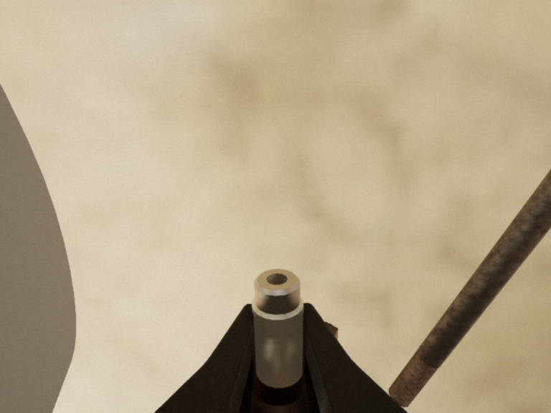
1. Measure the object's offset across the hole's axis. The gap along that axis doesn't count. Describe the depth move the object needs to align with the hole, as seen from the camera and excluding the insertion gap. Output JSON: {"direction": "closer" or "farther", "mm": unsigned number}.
{"direction": "closer", "mm": 2}

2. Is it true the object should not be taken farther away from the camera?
Yes

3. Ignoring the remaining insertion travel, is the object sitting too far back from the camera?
Yes.
